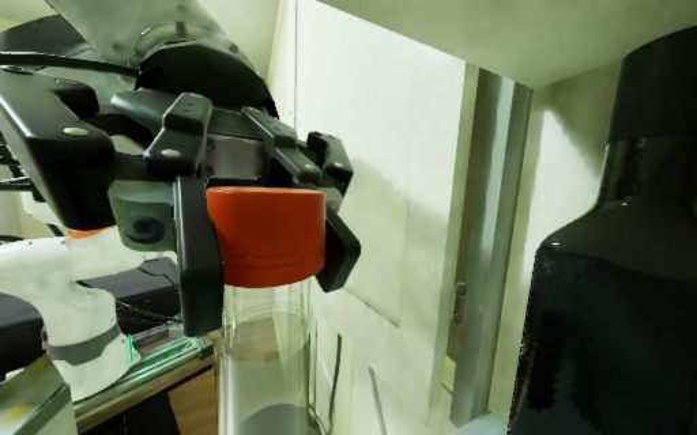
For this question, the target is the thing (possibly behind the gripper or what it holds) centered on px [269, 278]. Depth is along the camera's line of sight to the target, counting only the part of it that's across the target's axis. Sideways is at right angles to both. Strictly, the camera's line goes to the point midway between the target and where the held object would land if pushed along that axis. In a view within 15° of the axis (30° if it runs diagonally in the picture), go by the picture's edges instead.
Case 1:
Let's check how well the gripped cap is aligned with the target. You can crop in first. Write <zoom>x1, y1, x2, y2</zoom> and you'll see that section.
<zoom>120, 120, 340, 340</zoom>
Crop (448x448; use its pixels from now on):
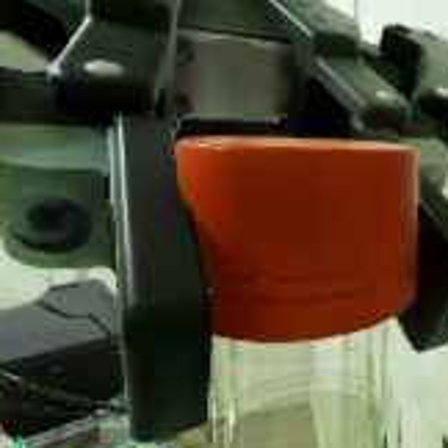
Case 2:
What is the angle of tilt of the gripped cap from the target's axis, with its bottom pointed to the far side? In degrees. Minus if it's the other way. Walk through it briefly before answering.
If it were straight, the gripped cap would be seen about 70° from end-on
It's seen about 69° from end-on
Its back end leans 70 - 69 = 1° to the near side, so its bottom points to the far side
Answer: 1
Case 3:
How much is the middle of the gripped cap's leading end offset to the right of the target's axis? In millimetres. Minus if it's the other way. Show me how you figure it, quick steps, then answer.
Bottom at [309, 293], target at [303, 323]
Gap along the axis ≈ 6.4 mm
Pushed straight on, it lands at [309, 334]
Its miss has a component of 5.8 px right
Scale that way ≈ 6.88 px/mm
Offset = 5.8 / 6.88 = 0.8 mm
Answer: 0.8
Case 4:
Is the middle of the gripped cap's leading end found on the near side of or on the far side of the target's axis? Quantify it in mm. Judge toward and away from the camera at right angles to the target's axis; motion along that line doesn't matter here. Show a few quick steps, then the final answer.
Bottom at [309, 293], target at [303, 323]
Gap along the axis ≈ 6.4 mm
Pushed straight on, it lands at [309, 334]
Its miss has a component of 10.9 px to the near side
Scale that way ≈ 2.69 px/mm
Offset = 10.9 / 2.69 = 4.1 mm
Answer: near side, 4.1 mm
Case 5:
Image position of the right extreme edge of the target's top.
[386, 315]
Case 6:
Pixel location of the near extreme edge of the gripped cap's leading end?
[310, 343]
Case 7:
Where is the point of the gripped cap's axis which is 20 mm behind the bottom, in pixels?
[308, 159]
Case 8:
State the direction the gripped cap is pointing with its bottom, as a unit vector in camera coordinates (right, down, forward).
[-0.05, 0.99, 0.16]
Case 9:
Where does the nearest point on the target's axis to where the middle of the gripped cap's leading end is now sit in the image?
[303, 284]
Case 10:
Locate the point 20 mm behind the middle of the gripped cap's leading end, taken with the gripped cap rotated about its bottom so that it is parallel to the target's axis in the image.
[308, 159]
